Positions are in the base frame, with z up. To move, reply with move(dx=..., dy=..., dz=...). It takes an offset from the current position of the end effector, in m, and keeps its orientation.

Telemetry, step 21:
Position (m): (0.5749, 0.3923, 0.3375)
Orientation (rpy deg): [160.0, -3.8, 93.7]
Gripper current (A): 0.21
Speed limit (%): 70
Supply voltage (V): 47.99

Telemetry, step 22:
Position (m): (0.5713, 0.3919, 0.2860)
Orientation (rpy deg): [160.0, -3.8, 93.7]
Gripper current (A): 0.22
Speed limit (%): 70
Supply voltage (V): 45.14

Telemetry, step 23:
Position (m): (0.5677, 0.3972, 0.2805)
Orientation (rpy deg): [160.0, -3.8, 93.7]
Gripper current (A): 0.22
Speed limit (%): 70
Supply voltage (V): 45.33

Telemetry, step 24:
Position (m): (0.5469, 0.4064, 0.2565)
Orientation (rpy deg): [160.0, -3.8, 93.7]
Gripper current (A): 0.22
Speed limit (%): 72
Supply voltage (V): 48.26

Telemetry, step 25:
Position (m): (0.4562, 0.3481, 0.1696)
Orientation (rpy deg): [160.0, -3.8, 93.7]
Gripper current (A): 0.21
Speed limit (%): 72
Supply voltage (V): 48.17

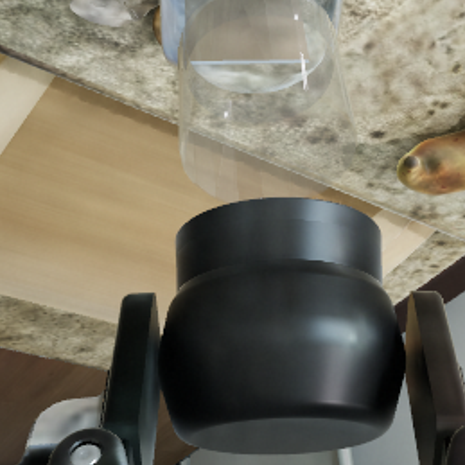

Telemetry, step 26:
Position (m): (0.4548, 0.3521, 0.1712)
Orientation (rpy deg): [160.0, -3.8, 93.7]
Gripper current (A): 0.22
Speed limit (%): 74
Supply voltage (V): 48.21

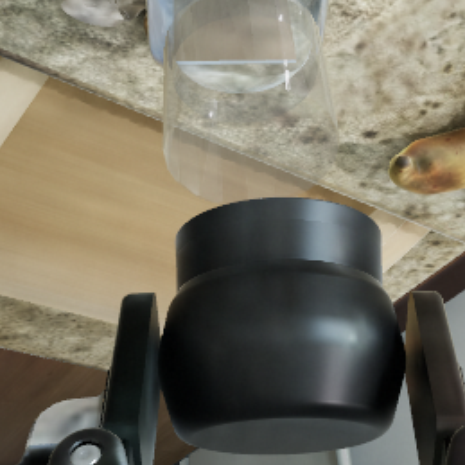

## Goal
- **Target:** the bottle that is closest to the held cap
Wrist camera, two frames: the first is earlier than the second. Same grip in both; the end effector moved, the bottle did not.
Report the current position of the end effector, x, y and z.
(0.4548, 0.3521, 0.1712)
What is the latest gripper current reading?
0.22 A
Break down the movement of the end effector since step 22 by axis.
(-0.1165, -0.0398, -0.1148)
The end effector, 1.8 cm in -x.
move(dx=-0.0180, dy=0.0000, dz=0.0000)
